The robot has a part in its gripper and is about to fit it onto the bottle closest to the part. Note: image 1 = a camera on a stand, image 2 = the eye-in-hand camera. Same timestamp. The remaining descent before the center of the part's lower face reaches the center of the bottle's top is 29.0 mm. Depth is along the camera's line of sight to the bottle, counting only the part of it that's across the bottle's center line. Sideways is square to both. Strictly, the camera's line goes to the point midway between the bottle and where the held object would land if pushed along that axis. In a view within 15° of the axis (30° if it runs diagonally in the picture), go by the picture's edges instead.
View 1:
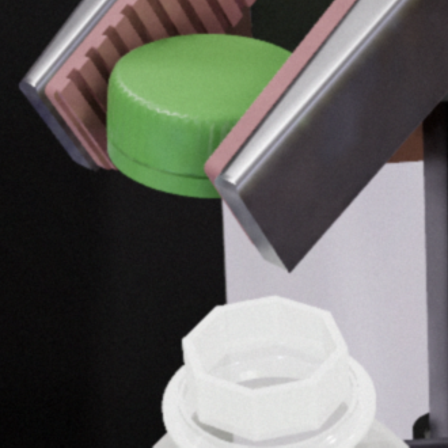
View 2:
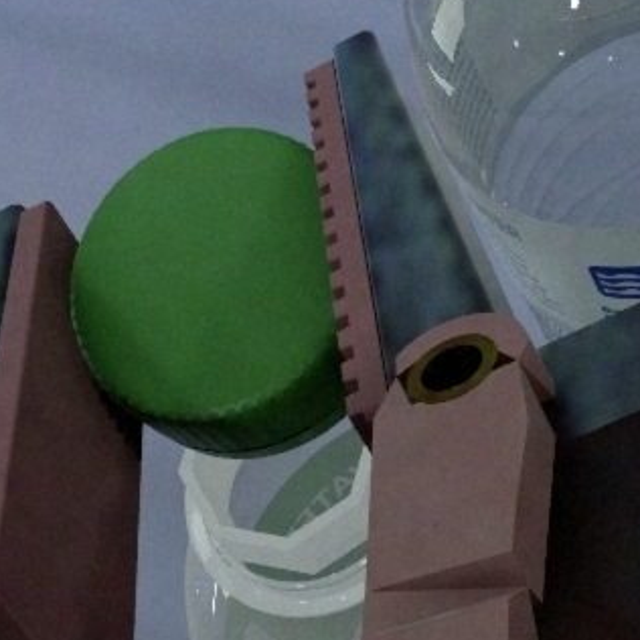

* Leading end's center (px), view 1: (211, 148)
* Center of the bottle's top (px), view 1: (263, 344)
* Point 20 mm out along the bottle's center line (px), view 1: (254, 227)
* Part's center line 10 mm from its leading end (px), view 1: (213, 83)
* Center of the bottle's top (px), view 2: (278, 446)
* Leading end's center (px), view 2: (255, 309)
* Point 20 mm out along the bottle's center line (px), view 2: (207, 372)
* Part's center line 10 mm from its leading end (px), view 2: (214, 273)
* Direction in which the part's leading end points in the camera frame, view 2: [0.34, 0.36, 0.87]
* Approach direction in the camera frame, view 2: [0.34, 0.47, 0.81]
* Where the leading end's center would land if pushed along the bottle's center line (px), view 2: (354, 426)
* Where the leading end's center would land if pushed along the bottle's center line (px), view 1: (226, 317)
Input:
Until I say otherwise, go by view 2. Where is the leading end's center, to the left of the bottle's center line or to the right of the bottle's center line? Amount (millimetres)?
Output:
Right, 8 mm
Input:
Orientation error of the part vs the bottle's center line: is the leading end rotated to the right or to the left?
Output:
Right
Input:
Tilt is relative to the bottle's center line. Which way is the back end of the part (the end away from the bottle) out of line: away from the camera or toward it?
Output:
Toward it
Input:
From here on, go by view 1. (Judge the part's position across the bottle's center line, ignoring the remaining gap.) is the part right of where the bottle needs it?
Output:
no
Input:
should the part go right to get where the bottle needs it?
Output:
yes
